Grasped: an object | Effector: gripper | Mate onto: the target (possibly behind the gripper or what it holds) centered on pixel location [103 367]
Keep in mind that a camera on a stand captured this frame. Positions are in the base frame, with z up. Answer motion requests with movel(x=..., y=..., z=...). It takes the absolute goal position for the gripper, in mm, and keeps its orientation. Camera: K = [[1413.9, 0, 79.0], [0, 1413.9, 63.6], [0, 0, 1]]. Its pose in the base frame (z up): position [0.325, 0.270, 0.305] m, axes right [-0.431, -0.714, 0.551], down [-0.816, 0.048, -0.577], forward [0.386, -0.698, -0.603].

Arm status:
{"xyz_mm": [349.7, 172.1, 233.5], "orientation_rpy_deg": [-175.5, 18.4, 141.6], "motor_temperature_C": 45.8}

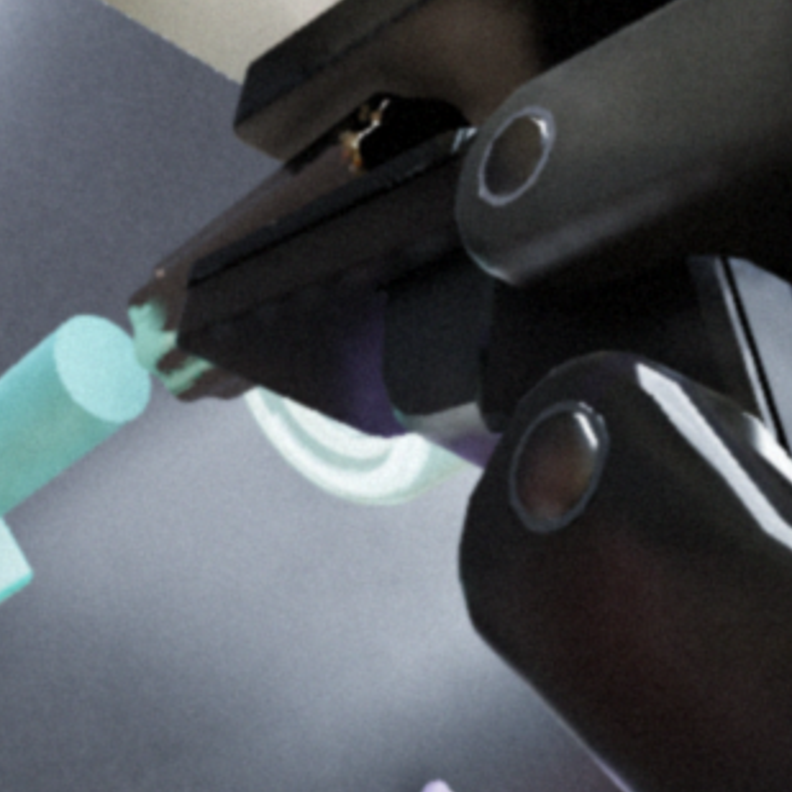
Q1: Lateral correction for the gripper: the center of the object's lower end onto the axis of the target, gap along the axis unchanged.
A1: movel(x=350.8, y=178.4, z=233.5)
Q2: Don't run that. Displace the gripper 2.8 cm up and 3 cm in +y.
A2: movel(x=349.7, y=202.1, z=261.5)
